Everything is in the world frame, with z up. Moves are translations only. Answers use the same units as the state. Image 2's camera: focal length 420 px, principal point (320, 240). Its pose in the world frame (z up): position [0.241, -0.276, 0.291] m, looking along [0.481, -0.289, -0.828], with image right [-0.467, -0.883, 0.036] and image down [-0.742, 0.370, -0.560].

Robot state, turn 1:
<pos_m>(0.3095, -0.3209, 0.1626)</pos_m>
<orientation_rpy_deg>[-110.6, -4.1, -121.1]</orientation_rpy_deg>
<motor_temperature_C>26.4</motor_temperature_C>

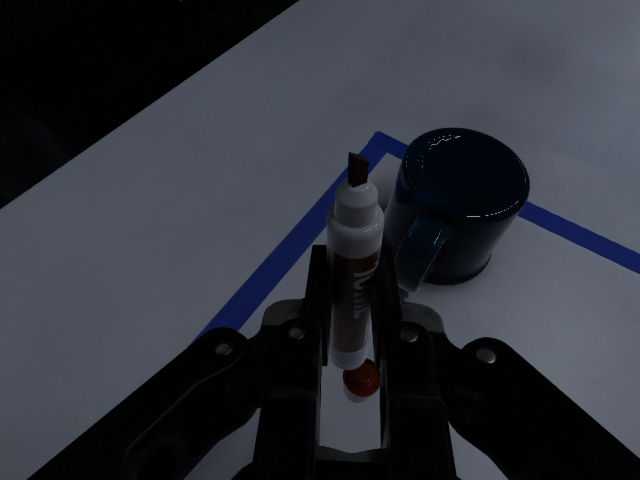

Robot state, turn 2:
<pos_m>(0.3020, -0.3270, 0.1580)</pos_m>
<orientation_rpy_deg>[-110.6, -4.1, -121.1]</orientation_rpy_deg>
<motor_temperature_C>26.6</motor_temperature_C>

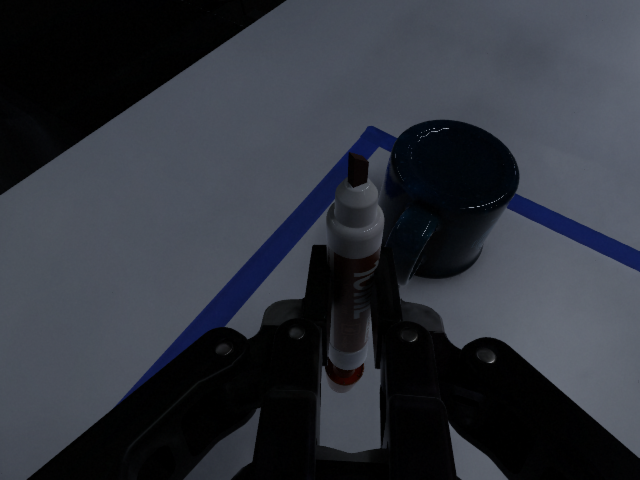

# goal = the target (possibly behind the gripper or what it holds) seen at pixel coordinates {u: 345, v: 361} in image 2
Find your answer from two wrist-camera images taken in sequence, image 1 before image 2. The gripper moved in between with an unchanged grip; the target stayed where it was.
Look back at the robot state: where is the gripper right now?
(0.3020, -0.3270, 0.1580)
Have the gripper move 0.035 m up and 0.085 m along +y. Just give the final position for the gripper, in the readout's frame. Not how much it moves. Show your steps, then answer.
Now at (0.3020, -0.3270, 0.1580)
Move by (0.0000, 0.0850, 0.0350)
x: 0.3020 + 0.0000 = 0.3020
y: -0.3270 + 0.0850 = -0.2420
z: 0.1580 + 0.0350 = 0.1930
Answer: (0.3020, -0.2420, 0.1930)
